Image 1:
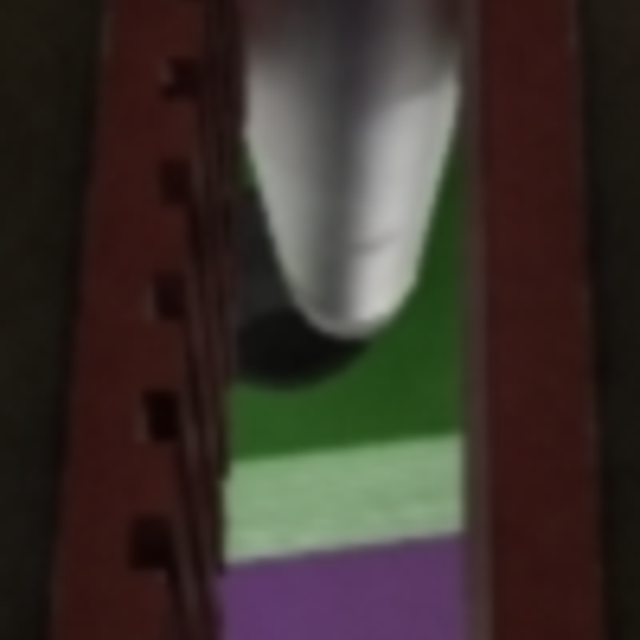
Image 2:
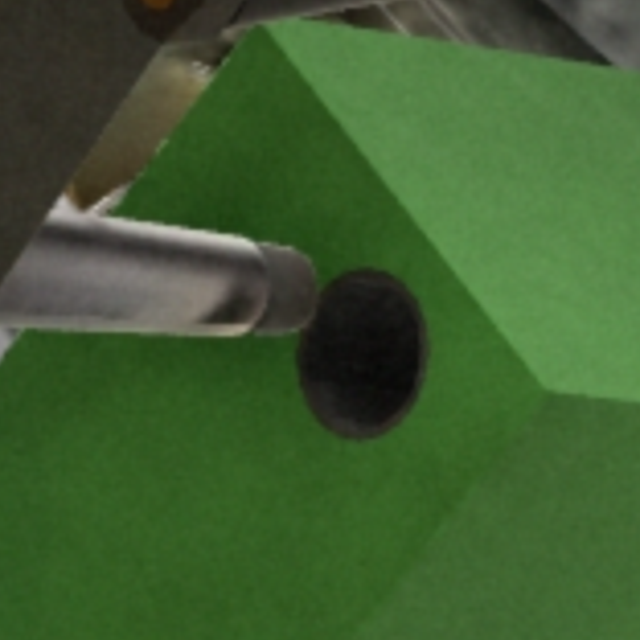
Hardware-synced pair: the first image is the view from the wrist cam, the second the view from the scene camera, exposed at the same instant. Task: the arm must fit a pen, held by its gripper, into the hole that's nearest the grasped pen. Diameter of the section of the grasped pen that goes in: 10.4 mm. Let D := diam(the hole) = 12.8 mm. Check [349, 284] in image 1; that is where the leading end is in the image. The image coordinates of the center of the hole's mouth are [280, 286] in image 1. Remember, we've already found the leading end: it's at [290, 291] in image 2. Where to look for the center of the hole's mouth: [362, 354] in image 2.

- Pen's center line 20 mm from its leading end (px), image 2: [133, 276]

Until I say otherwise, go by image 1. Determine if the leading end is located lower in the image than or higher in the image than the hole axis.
Lower

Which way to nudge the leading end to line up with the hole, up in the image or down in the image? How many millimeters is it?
Up, 1.6 mm
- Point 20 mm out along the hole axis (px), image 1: [273, 214]
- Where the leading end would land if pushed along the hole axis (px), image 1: [348, 309]
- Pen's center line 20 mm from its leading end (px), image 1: [348, 202]
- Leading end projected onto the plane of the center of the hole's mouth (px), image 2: [349, 299]
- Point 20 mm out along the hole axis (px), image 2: [208, 335]

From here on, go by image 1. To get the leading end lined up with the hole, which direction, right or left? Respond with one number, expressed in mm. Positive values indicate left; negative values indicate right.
4.7

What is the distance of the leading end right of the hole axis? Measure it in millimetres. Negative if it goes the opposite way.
4.7
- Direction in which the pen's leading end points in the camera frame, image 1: [-0.04, 0.26, 0.96]

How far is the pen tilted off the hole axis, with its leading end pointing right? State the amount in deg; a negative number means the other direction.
0.7

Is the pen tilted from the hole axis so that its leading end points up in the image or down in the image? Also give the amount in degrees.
Down, 1.0°

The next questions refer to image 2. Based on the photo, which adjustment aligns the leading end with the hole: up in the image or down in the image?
Down

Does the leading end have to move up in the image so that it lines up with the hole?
No
